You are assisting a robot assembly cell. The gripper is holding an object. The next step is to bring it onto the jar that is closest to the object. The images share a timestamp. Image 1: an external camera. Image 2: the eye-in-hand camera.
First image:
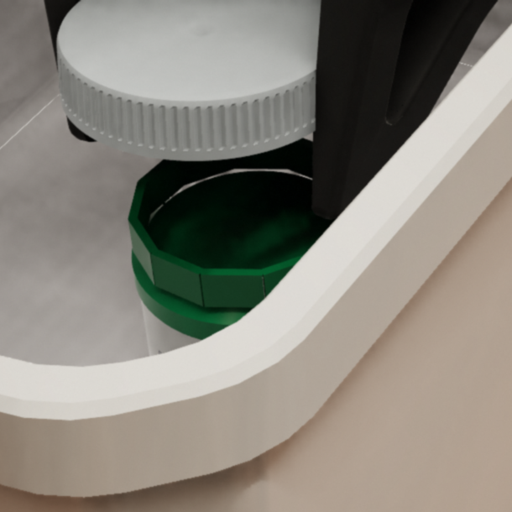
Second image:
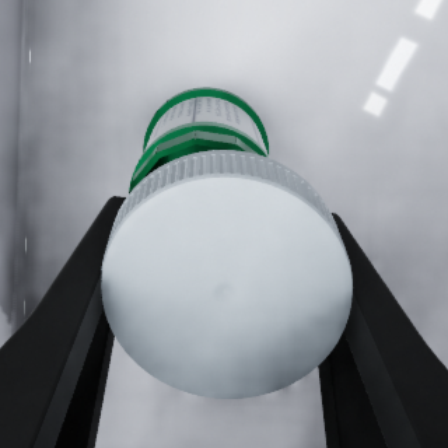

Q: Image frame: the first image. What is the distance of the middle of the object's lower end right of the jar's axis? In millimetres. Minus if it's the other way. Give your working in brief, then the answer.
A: Leading end at (203, 85), jar at (245, 201)
Gap along the axis ≈ 21.4 mm
Pushed straight on, it lands at (217, 203)
Its miss has a component of 28.0 px left
Scale that way ≈ 6.71 px/mm
Offset = 28.0 / 6.71 = 4.2 mm
So: -4.2

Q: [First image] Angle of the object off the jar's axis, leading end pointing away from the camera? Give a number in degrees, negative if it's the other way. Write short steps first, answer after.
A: Leading end at (203, 85)
10 mm back along its center line: (200, 23)
If it were straight, that would be at (196, 27)
The difference has a component of 3.6 px farther from the camera
At about 3.95 px/mm, that's 3.6 / 3.95 = 0.9 mm
Its tail end leans asin(0.9 / 10) = 5° that way, so its leading end points closer to the camera
So: -5

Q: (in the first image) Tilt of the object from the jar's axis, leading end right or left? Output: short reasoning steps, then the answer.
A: Leading end at (203, 85)
10 mm back along its center line: (200, 23)
If it were straight, that would be at (196, 27)
The difference has a component of 4.5 px right
At about 7.14 px/mm, that's 4.5 / 7.14 = 0.6 mm
Its tail end leans asin(0.6 / 10) = 3° that way, so its leading end points left
So: left
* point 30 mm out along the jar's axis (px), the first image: (227, 32)
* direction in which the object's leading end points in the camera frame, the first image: [0.03, 0.81, 0.58]
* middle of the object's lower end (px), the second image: (224, 258)
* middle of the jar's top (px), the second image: (204, 216)
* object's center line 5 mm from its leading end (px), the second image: (224, 276)
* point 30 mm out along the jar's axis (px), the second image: (202, 297)
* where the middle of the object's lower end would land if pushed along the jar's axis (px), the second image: (221, 207)
